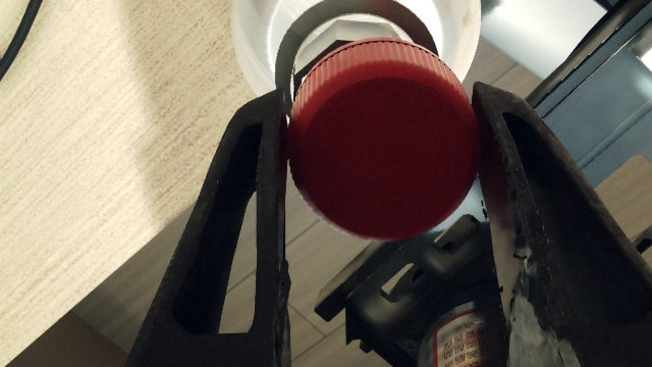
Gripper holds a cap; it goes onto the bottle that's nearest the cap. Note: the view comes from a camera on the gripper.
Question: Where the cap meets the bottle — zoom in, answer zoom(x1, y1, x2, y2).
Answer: zoom(170, 0, 490, 320)
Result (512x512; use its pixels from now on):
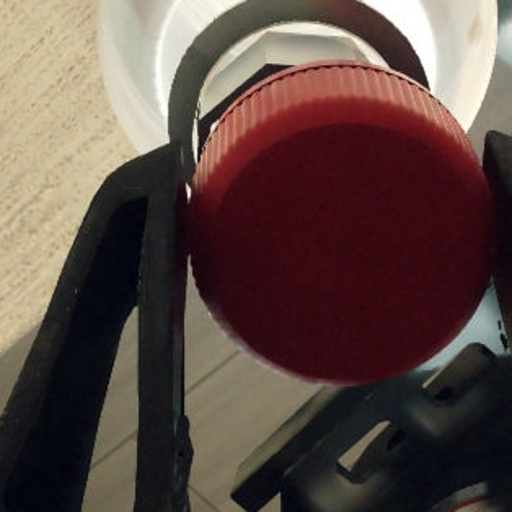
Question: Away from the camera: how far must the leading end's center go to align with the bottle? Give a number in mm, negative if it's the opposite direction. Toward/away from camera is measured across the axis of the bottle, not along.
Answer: -1
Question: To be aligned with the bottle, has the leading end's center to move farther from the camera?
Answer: no
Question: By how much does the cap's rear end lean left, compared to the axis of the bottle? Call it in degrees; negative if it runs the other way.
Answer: -1
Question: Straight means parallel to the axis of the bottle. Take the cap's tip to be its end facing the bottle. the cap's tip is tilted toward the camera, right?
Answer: no
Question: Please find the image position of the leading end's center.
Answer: (334, 200)
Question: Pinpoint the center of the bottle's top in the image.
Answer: (301, 168)
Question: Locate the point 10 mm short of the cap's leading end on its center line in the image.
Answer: (340, 232)
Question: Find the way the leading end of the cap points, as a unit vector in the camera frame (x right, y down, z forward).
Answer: [0.01, -0.39, 0.92]
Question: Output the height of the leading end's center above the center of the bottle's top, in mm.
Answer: 7
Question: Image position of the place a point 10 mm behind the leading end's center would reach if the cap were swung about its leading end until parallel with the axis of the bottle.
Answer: (338, 239)
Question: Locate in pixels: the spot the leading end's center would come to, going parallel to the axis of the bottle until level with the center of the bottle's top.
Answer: (332, 177)
